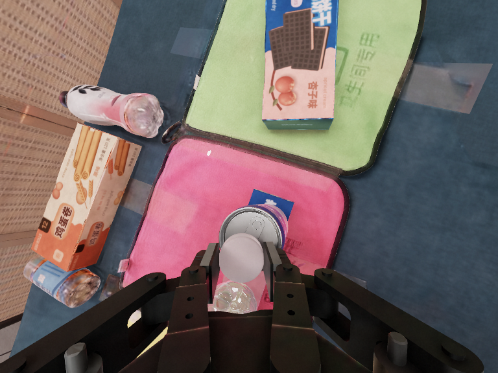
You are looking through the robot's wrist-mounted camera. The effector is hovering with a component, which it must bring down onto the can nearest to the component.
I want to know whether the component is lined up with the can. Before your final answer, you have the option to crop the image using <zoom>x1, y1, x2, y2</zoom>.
<zoom>170, 200, 300, 330</zoom>
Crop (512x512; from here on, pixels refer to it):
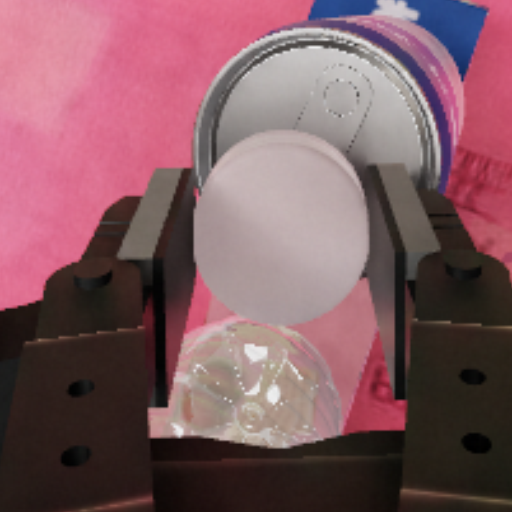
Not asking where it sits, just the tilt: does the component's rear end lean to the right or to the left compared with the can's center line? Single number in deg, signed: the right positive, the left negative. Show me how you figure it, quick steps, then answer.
Leading end at (283, 213)
10 mm back along its center line: (281, 227)
If it were straight, that would be at (269, 226)
The difference has a component of 11.8 px to the right
At about 5.27 px/mm, that's 11.8 / 5.27 = 2.2 mm
Its rear end leans asin(2.2 / 10) = 13° that way, so its leading end points to the left
Answer: +13
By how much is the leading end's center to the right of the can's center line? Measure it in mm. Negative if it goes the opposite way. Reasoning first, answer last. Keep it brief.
Leading end at (283, 213), can at (314, 153)
Gap along the axis ≈ 6.7 mm
Pushed straight on, it lands at (291, 205)
Its miss has a component of 23.0 px to the left
Scale that way ≈ 4.79 px/mm
Offset = 23.0 / 4.79 = 4.8 mm
Answer: -4.8
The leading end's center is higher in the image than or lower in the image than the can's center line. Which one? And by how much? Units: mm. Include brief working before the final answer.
Leading end at (283, 213), can at (314, 153)
Gap along the axis ≈ 6.7 mm
Pushed straight on, it lands at (291, 205)
Its miss has a component of 53.1 px toward the bottom of the picture
Scale that way ≈ 5.0 px/mm
Offset = 53.1 / 5.0 = 10.6 mm
Answer: 10.6 mm lower
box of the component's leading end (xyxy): [200, 129, 365, 298]
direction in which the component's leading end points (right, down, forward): [-0.01, 0.05, 1.00]
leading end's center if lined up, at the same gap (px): (306, 159)
